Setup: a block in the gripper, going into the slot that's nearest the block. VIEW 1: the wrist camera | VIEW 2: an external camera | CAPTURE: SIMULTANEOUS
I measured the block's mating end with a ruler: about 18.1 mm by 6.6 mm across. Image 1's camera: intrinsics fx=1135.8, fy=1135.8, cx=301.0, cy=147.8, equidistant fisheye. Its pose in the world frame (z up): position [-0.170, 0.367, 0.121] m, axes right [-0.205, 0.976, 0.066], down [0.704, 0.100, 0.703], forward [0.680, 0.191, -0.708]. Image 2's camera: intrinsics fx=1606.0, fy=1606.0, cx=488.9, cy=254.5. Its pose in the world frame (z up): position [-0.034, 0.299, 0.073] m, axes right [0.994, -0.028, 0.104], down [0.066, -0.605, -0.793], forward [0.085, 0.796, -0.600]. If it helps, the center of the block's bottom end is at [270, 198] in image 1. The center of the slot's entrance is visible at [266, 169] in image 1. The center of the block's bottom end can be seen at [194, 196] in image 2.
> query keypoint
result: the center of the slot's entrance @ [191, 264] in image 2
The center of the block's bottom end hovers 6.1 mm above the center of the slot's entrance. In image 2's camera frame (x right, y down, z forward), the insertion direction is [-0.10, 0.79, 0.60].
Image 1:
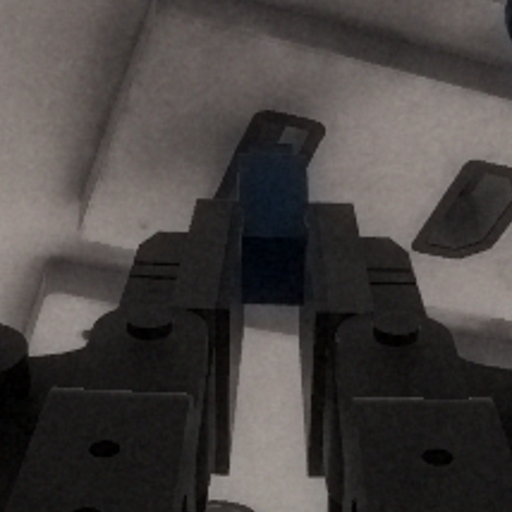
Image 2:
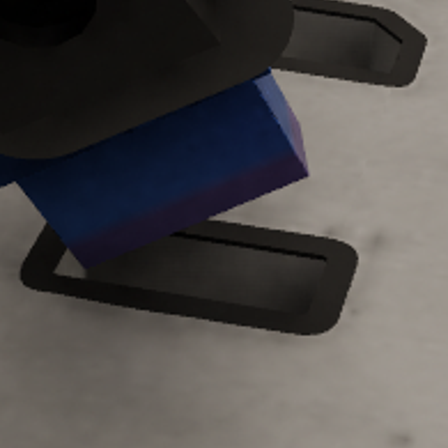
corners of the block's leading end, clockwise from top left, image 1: [249, 142], [293, 143], [290, 252], [249, 252]
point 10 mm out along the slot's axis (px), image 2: [191, 155]
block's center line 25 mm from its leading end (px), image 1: [272, 264]
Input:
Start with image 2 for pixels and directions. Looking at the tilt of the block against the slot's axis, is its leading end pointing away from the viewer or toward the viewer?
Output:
away
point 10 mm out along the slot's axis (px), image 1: [269, 216]
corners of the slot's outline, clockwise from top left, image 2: [82, 215], [329, 255], [308, 316], [48, 273]
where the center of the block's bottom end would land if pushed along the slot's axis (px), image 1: [268, 170]
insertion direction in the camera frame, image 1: [-0.07, -0.70, 0.71]
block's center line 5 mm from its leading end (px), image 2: [162, 148]
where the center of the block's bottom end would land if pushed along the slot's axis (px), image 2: [194, 262]
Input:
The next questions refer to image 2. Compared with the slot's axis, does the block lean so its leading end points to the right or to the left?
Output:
right
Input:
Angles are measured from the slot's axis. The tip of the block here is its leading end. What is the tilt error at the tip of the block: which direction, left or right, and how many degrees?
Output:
Right, 26°
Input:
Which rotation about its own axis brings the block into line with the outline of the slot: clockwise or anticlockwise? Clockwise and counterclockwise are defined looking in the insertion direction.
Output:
clockwise
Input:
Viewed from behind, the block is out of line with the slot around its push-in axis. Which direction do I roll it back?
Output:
Clockwise
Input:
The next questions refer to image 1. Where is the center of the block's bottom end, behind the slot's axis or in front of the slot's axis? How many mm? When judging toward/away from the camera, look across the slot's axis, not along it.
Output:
behind, 0.2 mm
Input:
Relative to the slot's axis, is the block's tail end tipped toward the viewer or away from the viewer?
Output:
toward
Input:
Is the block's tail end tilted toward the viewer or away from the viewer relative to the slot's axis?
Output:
toward
